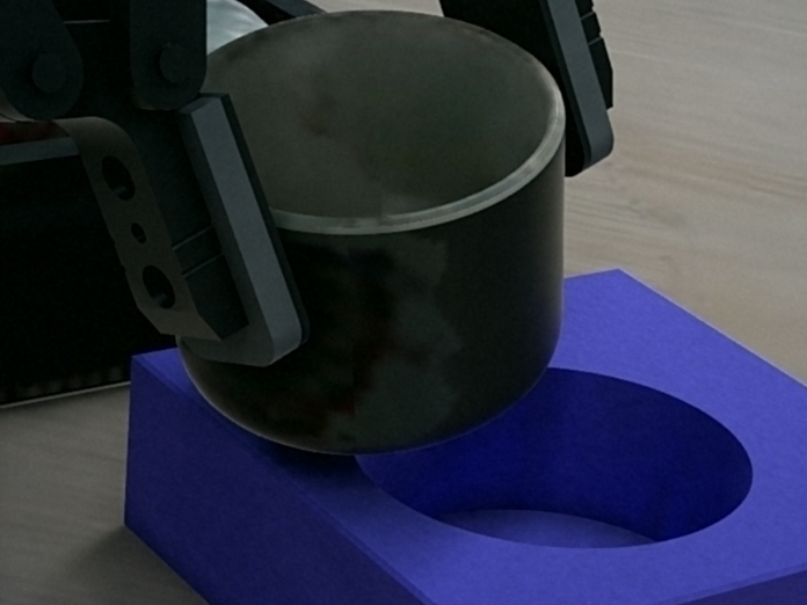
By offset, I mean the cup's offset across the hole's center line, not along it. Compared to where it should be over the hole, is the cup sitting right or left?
left
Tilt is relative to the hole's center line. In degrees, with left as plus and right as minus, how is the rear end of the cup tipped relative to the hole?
+5°
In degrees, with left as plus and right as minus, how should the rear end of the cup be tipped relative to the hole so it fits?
-5°
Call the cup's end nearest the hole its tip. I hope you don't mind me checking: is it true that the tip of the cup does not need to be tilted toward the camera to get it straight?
No
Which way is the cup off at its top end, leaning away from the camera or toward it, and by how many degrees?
Toward the camera, 13°
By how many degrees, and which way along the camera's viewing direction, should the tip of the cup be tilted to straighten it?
13° toward the camera
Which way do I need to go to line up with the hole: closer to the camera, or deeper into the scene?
Closer to the camera.
